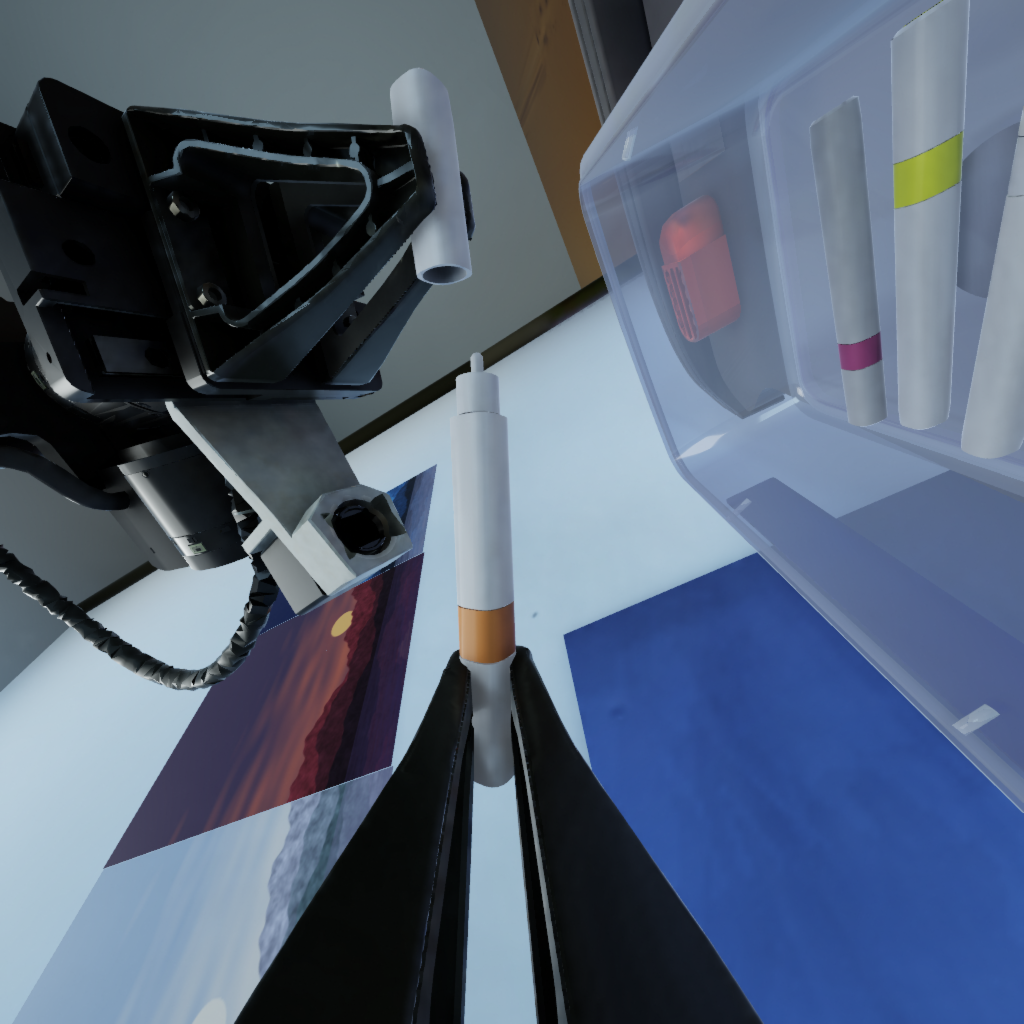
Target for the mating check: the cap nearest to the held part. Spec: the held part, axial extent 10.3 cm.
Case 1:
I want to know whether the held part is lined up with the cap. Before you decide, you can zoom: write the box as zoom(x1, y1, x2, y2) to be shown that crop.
zoom(230, 220, 630, 620)
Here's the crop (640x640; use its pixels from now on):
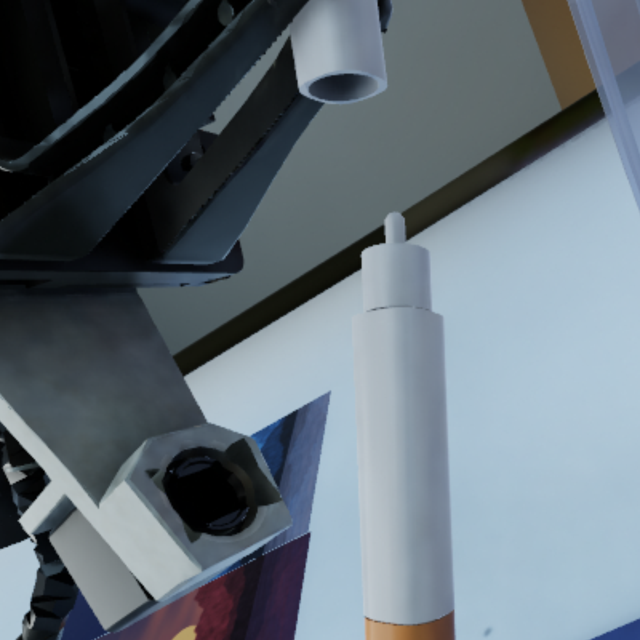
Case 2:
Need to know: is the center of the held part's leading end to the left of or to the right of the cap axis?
Right
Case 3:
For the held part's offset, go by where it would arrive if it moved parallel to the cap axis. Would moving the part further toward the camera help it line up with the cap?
No
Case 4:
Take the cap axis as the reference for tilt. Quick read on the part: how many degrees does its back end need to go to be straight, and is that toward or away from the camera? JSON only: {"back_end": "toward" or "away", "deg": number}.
{"back_end": "away", "deg": 12}
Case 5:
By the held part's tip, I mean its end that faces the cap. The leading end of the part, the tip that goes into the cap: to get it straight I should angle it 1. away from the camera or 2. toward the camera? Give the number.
2
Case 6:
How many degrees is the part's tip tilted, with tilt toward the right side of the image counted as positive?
5°
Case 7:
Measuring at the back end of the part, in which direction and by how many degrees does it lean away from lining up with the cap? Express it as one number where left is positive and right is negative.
+5°
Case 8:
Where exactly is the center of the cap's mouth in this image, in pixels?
(343, 88)
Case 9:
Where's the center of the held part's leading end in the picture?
(394, 212)
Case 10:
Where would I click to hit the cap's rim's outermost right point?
(379, 84)
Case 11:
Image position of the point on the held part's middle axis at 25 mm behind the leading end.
(401, 380)
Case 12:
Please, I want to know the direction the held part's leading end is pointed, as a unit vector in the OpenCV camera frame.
[-0.04, -1.00, -0.03]
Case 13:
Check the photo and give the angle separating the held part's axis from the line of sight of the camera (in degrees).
68
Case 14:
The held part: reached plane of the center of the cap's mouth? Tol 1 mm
No
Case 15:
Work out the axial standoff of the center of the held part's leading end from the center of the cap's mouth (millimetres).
20.5
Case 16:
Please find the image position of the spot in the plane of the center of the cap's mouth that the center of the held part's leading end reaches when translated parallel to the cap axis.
(374, 56)
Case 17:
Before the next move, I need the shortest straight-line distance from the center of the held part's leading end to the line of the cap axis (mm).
11.5
